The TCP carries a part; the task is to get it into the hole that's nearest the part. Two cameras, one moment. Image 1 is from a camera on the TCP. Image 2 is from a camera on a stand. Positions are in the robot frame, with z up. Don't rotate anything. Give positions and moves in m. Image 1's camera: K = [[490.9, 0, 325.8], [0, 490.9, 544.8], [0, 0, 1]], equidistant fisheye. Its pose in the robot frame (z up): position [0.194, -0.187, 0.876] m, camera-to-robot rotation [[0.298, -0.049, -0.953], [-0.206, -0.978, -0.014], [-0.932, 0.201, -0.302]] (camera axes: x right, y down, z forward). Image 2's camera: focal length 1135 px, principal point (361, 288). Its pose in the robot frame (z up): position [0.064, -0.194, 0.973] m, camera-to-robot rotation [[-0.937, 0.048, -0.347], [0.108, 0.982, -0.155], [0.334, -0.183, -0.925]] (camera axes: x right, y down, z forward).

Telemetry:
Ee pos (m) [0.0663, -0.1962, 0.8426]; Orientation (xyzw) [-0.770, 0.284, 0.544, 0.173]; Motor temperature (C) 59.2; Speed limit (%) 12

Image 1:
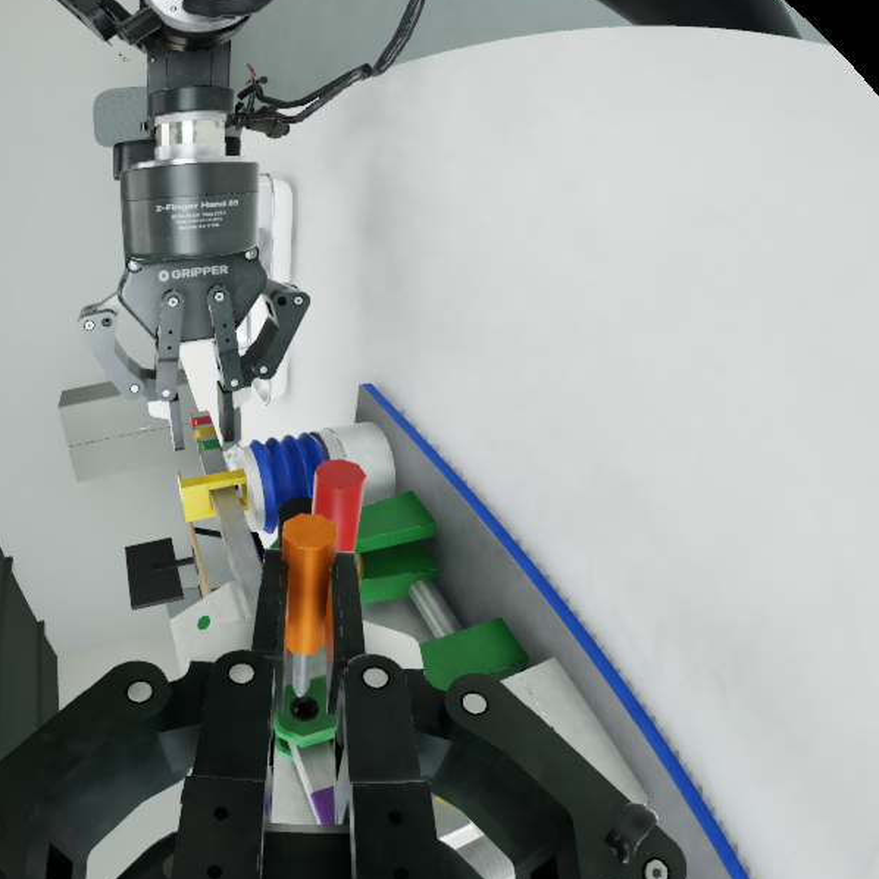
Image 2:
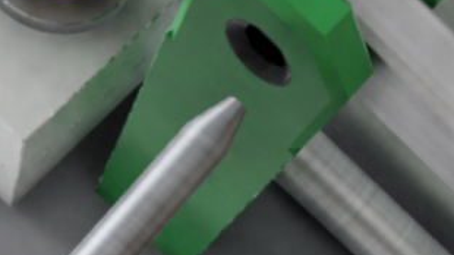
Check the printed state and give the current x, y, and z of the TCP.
[0.0663, -0.1962, 0.8426]
